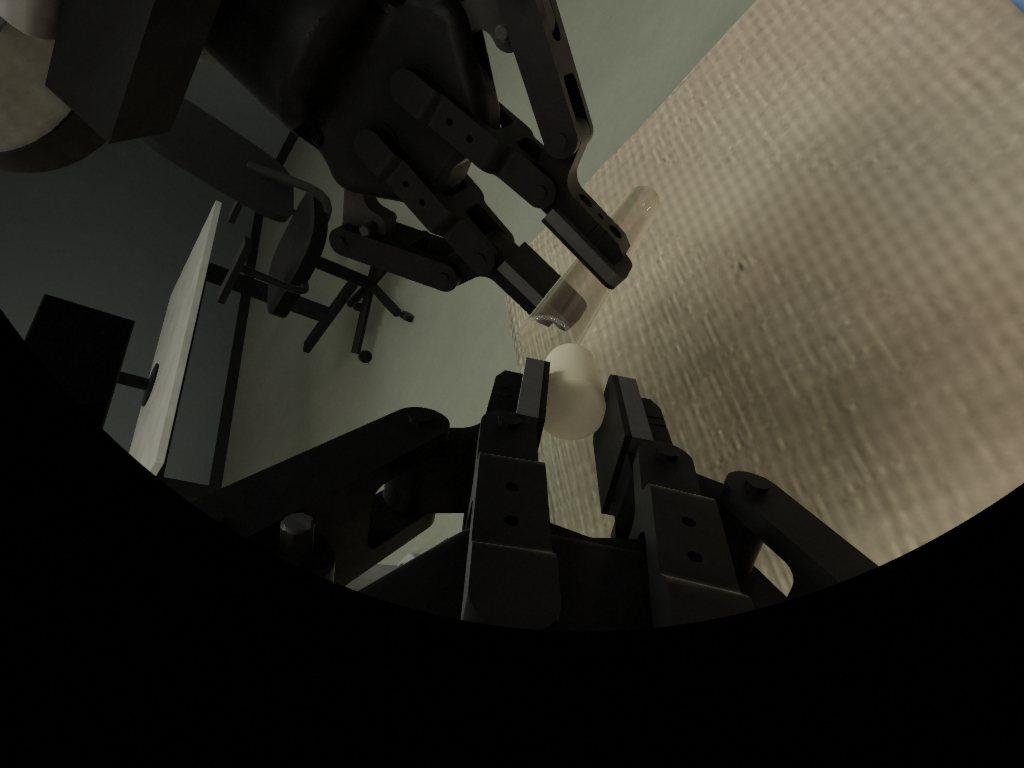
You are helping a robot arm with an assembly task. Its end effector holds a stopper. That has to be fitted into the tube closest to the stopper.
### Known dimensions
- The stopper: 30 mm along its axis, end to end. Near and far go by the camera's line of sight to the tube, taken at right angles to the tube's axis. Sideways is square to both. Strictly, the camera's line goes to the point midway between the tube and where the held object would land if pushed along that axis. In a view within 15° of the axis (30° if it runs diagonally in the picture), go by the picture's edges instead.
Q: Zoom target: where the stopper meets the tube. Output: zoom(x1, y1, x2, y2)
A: zoom(510, 270, 690, 450)
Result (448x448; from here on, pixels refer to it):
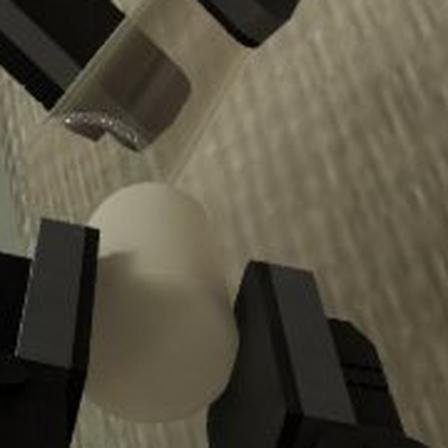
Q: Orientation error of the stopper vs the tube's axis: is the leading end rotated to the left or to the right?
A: Left
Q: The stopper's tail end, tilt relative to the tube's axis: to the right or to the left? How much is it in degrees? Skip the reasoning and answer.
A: 12° right
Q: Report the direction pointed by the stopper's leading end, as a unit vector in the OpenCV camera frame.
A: [0.08, -0.44, 0.89]
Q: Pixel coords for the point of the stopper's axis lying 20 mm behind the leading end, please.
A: (151, 311)
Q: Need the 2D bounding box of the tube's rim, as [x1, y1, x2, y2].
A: [24, 124, 153, 246]
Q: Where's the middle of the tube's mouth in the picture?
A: (88, 186)
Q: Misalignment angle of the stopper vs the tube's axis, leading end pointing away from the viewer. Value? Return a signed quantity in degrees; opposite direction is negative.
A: 10
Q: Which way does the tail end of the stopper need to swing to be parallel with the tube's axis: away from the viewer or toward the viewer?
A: Away
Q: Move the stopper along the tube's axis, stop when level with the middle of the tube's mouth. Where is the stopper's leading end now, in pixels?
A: (161, 219)
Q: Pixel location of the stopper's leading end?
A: (150, 238)
